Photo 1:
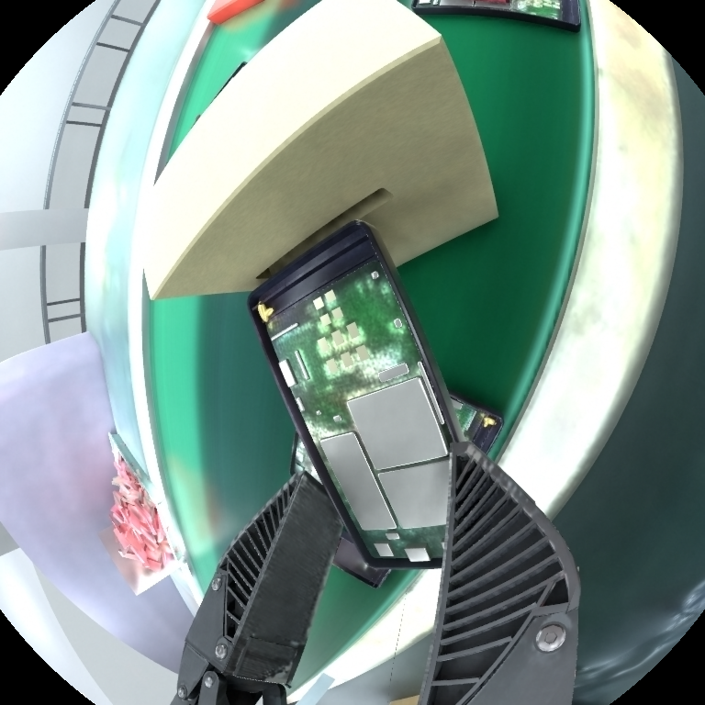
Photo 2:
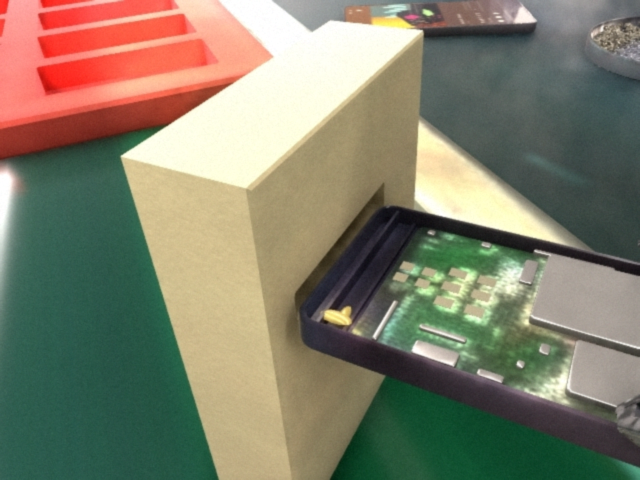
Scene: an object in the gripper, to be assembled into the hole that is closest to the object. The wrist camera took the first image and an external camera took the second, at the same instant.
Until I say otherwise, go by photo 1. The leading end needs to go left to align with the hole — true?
No
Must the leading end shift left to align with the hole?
No
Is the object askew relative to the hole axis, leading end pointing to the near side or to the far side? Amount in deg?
0 degrees
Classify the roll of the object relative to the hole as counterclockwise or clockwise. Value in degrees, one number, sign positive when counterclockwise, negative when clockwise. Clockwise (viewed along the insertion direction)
-2
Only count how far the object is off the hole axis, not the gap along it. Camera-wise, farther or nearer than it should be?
Farther
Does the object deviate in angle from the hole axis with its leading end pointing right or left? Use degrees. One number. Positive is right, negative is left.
-1
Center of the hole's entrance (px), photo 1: (317, 238)
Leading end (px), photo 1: (301, 260)
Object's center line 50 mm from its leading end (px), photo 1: (366, 413)
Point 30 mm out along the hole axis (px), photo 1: (356, 331)
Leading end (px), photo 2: (342, 265)
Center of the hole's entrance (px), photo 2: (345, 245)
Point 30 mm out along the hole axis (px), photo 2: (460, 277)
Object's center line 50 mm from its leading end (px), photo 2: (558, 326)
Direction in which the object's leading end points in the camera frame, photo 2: [-0.89, -0.24, 0.39]
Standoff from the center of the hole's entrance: 3.0 mm
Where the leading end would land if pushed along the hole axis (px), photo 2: (331, 261)
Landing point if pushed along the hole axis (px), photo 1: (297, 252)
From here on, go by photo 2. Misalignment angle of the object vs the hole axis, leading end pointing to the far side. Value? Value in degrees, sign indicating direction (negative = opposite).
-1
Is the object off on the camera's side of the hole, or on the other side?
the camera's side
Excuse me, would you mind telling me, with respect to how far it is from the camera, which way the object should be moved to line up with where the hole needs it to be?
Farther from the camera
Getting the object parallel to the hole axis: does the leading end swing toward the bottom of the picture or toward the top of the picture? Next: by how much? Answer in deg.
0 degrees
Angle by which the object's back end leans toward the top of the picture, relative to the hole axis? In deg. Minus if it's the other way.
0
